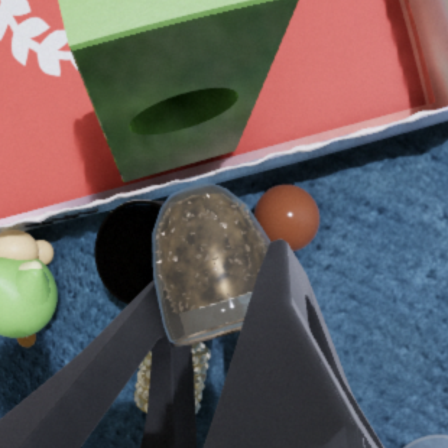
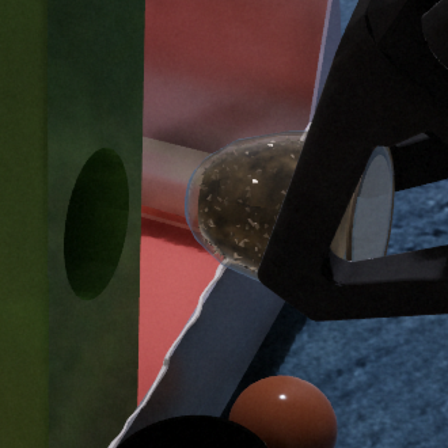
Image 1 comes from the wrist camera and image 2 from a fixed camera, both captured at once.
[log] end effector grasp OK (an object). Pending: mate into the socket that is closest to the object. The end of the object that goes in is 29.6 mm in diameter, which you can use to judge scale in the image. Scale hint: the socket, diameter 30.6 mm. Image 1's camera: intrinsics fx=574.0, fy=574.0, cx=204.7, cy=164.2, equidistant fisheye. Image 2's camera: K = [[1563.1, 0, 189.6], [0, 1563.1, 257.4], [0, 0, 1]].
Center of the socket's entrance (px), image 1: (184, 112)
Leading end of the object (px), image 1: (191, 190)
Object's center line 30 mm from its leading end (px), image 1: (227, 310)
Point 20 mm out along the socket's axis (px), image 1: (205, 182)
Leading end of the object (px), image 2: (196, 198)
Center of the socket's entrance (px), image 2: (97, 224)
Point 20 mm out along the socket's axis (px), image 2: (191, 238)
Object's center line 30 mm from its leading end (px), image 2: (349, 216)
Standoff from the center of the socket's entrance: 22.7 mm
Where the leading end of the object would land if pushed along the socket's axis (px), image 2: (87, 182)
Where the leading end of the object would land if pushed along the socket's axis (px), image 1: (165, 105)
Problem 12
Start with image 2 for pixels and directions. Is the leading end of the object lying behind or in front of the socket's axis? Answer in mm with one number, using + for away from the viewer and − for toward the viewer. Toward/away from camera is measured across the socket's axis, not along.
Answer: -8.1
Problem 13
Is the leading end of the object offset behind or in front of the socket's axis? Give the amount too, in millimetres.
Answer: In front, 8.1 mm
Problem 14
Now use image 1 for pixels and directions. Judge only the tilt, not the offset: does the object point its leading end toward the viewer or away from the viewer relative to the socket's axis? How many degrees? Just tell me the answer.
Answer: Away, 1°
